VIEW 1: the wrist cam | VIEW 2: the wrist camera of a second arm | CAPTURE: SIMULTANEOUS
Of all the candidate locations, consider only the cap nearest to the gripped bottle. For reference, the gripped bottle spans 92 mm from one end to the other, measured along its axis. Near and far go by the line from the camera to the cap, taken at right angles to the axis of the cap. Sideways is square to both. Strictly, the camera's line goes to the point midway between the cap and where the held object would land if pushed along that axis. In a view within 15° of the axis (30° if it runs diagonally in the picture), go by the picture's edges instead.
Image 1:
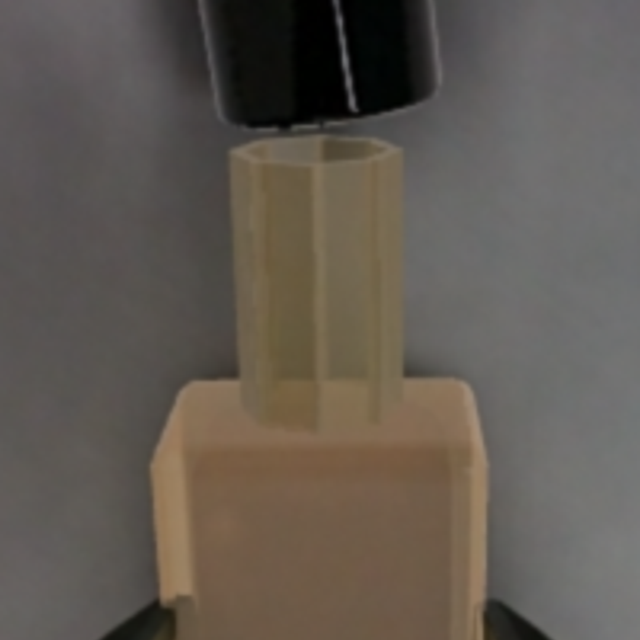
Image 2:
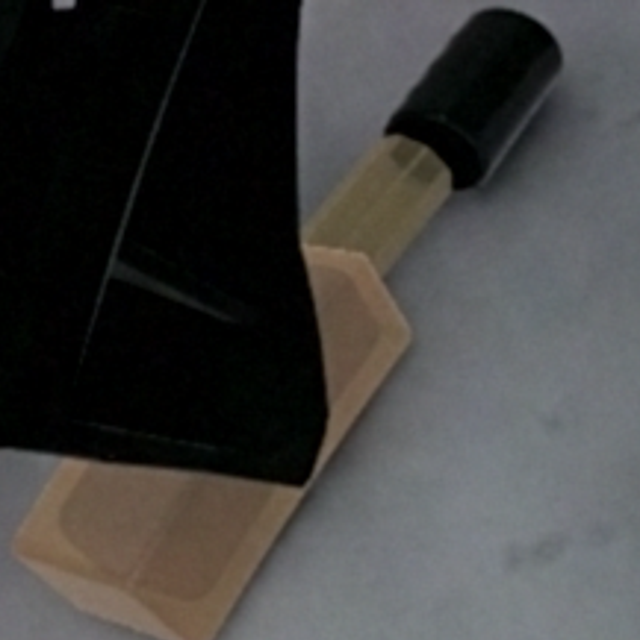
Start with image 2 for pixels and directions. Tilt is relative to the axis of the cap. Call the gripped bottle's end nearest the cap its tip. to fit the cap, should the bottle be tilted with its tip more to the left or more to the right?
left
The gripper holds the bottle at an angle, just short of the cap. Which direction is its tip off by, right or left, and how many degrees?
Right, 5 degrees
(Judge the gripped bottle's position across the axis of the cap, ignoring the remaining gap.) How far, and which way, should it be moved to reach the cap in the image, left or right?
1.7 mm right
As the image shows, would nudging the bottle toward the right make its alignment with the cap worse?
No
